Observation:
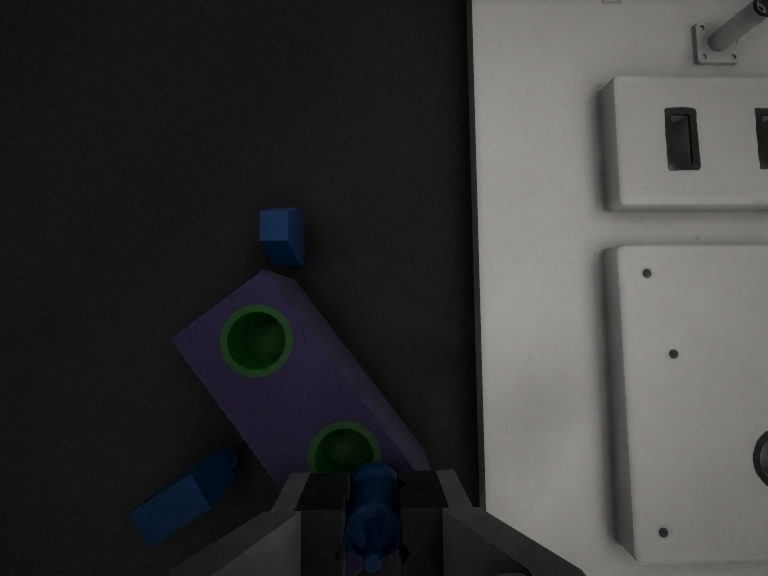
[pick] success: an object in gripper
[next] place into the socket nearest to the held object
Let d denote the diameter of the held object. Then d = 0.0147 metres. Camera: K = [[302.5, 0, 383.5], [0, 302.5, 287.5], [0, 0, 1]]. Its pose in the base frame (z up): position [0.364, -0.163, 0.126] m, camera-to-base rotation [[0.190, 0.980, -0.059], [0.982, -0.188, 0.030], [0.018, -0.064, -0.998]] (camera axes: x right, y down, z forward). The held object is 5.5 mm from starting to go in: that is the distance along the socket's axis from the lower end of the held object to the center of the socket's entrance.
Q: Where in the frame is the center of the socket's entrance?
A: (344, 458)
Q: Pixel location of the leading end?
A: (373, 486)
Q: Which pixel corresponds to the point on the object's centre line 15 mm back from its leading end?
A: (372, 533)
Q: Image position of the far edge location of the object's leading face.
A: (370, 513)
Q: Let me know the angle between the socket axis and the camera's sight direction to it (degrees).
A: 26
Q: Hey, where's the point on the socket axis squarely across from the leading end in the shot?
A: (341, 468)
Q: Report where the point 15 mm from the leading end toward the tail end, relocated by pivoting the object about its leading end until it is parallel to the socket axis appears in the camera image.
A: (372, 526)
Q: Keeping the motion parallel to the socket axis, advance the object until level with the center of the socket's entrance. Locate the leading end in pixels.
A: (374, 475)
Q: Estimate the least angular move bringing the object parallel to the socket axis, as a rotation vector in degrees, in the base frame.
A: [-1, -5, 0]
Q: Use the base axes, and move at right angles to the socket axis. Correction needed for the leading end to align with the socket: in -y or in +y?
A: -y
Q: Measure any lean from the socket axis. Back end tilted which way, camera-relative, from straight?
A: Away from the camera.
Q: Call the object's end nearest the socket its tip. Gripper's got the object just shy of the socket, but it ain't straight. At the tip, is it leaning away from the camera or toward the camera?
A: Toward
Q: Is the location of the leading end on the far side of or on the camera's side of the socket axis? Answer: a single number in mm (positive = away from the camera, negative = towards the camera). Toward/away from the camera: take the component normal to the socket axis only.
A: +3.8
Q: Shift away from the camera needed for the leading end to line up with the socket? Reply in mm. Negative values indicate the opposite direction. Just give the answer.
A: -3.8
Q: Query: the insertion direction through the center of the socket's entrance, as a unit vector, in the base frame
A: [0.00, 0.00, -1.00]
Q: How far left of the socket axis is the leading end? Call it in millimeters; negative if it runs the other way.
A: -9.3
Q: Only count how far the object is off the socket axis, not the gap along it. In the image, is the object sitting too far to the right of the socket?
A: Yes
